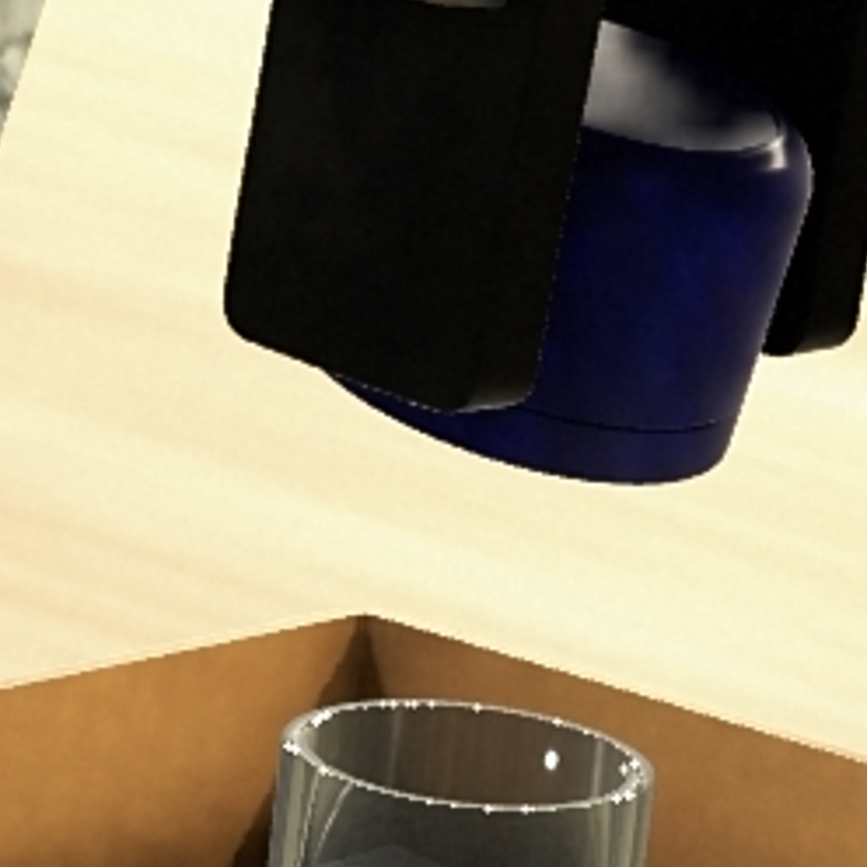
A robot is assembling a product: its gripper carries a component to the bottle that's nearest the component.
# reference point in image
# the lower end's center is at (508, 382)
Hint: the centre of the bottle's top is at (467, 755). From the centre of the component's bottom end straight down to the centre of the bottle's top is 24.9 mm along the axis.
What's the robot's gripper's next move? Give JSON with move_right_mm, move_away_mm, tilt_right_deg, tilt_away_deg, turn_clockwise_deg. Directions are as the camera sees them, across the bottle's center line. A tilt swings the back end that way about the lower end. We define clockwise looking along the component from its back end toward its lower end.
{"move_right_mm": 0.0, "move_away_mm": -4.0, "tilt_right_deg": -11, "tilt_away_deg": 7, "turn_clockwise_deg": 0}
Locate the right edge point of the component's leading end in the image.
(727, 447)
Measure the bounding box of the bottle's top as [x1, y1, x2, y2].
[280, 699, 655, 814]
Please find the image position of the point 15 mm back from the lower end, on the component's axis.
(576, 178)
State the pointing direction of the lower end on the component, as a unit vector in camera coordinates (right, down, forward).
[-0.28, 0.86, 0.42]
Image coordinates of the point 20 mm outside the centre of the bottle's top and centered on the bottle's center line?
(500, 468)
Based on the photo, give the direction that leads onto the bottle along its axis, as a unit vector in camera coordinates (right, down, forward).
[-0.10, 0.94, 0.31]
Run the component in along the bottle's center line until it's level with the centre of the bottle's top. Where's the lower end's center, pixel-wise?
(469, 738)
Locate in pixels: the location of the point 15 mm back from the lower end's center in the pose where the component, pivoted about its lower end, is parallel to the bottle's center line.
(533, 162)
